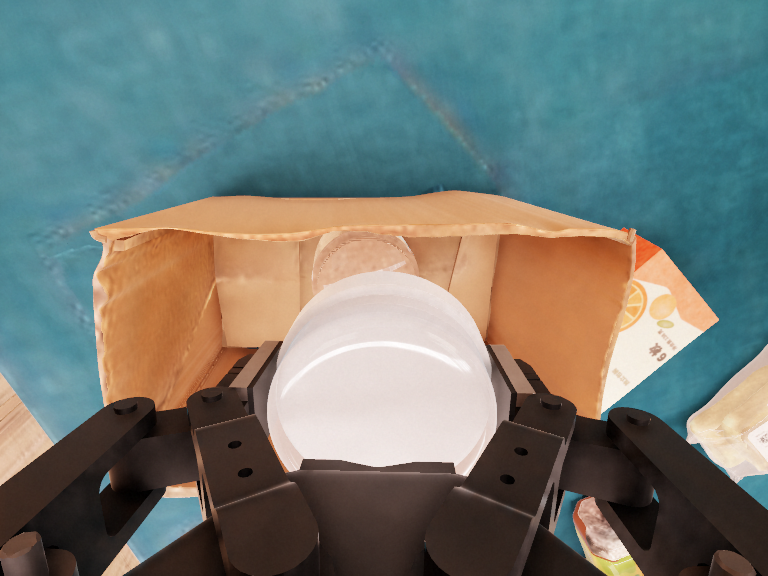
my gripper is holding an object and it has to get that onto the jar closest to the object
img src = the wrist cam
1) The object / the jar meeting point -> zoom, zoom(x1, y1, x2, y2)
zoom(110, 70, 550, 510)
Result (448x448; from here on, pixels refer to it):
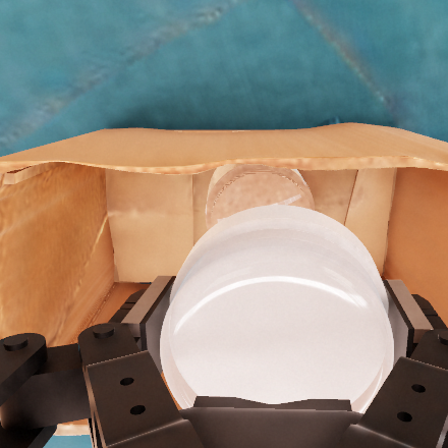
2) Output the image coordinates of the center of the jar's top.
(262, 224)
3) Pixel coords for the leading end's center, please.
(279, 301)
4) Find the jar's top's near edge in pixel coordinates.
(252, 174)
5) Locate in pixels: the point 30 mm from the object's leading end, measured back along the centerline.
(276, 353)
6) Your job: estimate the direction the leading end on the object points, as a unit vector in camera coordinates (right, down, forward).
[0.03, -0.33, 0.94]
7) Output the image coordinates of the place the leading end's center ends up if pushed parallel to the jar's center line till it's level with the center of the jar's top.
(258, 204)
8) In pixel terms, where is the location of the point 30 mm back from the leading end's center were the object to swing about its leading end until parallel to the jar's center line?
(290, 355)
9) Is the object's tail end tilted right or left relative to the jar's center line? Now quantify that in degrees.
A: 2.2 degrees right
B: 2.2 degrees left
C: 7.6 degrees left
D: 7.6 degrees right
C
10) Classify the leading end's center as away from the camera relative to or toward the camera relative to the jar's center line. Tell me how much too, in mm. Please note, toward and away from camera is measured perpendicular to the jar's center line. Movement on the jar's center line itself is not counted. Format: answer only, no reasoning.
Toward, 12.7 mm
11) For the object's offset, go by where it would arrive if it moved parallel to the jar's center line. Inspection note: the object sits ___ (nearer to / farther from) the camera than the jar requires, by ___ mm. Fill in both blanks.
Nearer to, 12.7 mm
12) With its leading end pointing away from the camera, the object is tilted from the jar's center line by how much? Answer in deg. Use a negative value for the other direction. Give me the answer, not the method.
2.9
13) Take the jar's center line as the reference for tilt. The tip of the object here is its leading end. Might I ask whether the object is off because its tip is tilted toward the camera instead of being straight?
No
